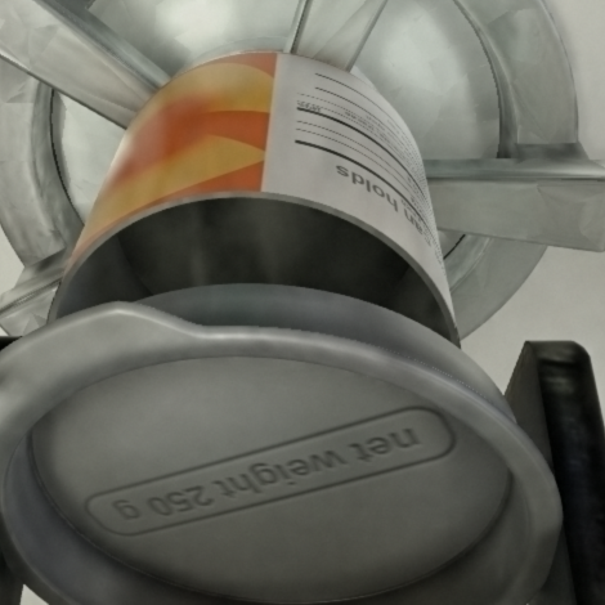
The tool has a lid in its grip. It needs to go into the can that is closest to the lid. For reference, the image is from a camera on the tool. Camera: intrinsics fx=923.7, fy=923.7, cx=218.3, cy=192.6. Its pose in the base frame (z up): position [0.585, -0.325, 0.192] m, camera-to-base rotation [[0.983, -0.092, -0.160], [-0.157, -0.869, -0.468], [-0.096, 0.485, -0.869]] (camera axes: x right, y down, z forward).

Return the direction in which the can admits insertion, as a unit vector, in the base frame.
[0.00, 0.00, -1.00]

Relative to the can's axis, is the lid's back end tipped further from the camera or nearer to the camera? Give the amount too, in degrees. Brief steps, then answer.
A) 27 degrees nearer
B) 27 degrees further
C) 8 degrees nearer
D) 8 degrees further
Leading end at (264, 467)
10 mm back along its center line: (259, 541)
If it were straight, that would be at (260, 533)
The difference has a component of 8.4 px further from the camera
At about 6.12 px/mm, that's 8.4 / 6.12 = 1.4 mm
Its back end leans asin(1.4 / 10) = 8° that way, so its leading end points nearer to the camera
Answer: D

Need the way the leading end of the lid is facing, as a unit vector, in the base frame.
[0.02, 0.14, -0.99]

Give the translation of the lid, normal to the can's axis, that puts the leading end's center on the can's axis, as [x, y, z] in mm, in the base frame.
[-5.3, -9.2, 0.0]

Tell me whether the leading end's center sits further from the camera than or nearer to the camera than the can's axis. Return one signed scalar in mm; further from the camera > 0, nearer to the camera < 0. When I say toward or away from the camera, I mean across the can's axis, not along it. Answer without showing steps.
-10.1
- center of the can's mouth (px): (249, 371)
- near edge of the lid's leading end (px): (283, 284)
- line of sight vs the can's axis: 40 degrees
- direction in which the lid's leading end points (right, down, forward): [0.10, -0.60, 0.79]
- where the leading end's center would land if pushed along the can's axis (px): (275, 321)
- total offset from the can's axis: 10.6 mm
